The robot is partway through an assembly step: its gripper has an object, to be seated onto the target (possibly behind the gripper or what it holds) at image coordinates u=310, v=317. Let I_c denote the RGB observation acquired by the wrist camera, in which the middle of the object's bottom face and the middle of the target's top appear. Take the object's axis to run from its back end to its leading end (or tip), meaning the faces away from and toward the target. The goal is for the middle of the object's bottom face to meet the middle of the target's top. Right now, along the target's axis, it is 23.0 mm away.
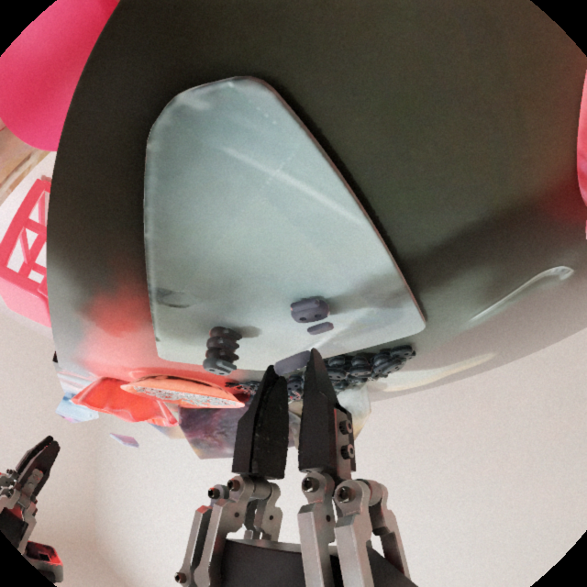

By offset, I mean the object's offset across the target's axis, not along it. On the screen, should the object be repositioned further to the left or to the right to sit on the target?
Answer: It should be repositioned further to the right.
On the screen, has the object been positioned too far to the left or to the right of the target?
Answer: It has been positioned too far to the left.
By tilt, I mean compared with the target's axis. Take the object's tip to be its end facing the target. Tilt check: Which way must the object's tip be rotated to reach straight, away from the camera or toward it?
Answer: The tip must be rotated 15° away from the camera.
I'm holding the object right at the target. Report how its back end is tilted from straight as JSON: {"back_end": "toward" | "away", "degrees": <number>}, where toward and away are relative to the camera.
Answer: {"back_end": "away", "degrees": 15}
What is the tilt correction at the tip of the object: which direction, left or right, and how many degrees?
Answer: Right, 19°
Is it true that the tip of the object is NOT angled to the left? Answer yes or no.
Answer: no
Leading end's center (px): (291, 356)
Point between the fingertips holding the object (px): (293, 357)
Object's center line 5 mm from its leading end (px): (295, 365)
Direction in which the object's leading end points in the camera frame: [-0.35, -0.89, 0.29]
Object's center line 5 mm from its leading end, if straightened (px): (291, 366)
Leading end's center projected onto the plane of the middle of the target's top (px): (291, 316)
